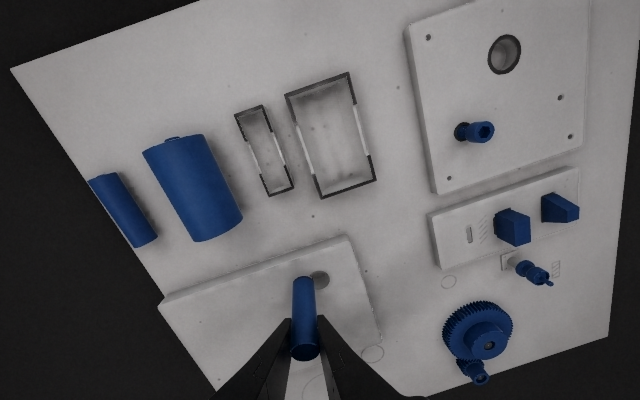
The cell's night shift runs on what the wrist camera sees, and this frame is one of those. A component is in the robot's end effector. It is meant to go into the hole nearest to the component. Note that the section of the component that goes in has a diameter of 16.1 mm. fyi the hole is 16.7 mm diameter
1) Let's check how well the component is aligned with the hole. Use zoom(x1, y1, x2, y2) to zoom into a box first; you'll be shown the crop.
zoom(240, 230, 380, 370)
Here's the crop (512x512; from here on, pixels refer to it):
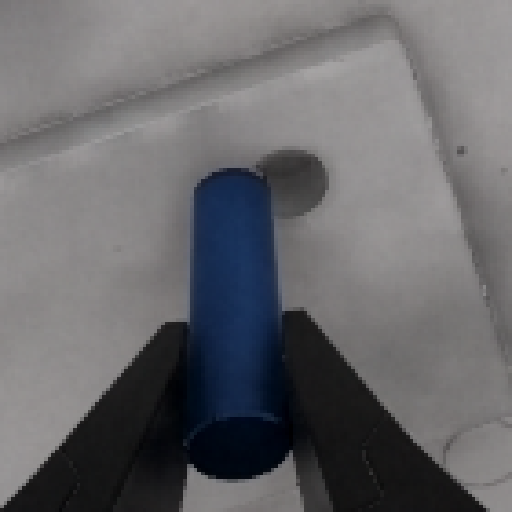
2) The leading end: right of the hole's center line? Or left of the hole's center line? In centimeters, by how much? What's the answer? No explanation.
1.17 cm left
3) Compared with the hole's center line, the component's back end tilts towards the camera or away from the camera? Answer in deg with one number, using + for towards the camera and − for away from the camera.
-7
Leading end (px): (232, 197)
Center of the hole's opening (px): (288, 184)
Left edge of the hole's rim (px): (247, 188)
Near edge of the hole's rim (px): (285, 149)
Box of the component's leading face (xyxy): [192, 166, 271, 226]
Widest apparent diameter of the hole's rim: 81 px
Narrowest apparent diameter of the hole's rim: 68 px
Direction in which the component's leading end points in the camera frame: [-0.09, -0.41, 0.91]
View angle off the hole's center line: 37°
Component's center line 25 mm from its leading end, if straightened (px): (234, 290)
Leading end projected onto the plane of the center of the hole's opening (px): (231, 187)
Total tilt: 7°
